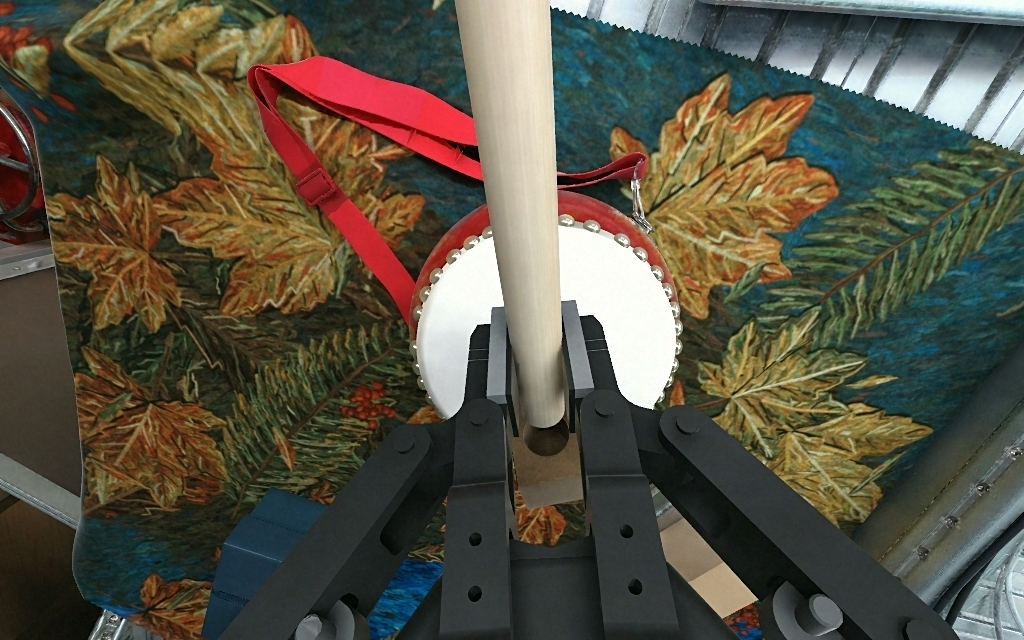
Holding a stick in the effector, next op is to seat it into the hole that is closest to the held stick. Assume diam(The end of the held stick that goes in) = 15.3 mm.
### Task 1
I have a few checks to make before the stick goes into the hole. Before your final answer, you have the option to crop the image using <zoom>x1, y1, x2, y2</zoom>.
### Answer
<zoom>460, 320, 670, 530</zoom>
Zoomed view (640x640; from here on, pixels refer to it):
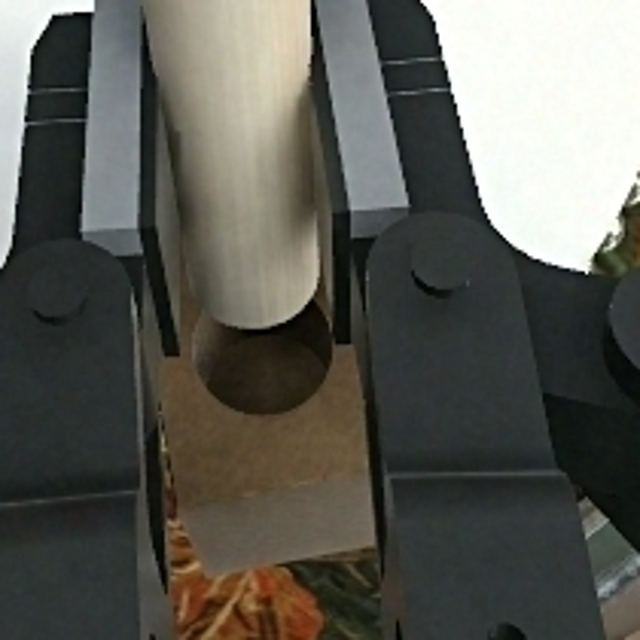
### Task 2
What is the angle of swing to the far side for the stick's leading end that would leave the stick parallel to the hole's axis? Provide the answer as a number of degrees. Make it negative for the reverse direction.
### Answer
14
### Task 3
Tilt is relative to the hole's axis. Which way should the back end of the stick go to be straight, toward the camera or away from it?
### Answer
Toward the camera, by 14°.
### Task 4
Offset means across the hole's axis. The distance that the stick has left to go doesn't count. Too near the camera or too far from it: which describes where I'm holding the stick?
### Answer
Too near the camera.
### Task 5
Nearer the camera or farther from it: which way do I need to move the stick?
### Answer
Farther from it.
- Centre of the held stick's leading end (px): (253, 279)
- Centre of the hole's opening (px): (261, 344)
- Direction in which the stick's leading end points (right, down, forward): [0.11, 0.75, 0.65]
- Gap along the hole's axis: 24.6 mm
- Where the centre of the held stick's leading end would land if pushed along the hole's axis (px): (264, 350)
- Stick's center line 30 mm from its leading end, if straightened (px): (236, 161)
